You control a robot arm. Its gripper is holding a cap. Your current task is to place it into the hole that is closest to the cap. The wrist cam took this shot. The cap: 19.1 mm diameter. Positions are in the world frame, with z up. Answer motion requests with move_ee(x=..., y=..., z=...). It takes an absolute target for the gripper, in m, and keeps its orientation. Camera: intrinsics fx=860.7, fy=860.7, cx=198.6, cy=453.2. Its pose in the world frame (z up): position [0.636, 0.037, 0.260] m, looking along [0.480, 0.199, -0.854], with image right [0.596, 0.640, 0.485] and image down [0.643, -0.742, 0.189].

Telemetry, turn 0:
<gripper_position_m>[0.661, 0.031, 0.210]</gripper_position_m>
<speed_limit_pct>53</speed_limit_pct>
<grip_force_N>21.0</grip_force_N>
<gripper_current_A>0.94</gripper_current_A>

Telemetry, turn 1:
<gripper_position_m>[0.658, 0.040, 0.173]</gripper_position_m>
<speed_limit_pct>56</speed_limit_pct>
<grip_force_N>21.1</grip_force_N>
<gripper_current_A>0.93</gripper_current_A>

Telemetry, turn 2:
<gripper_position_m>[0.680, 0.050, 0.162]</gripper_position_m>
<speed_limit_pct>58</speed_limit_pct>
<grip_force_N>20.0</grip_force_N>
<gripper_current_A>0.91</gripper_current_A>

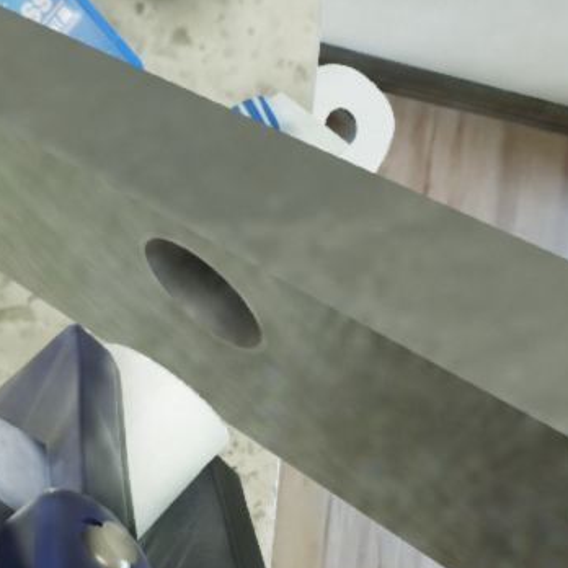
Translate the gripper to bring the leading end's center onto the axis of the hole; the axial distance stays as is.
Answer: move_ee(x=0.678, y=0.050, z=0.154)
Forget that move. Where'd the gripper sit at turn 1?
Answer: [0.658, 0.040, 0.173]
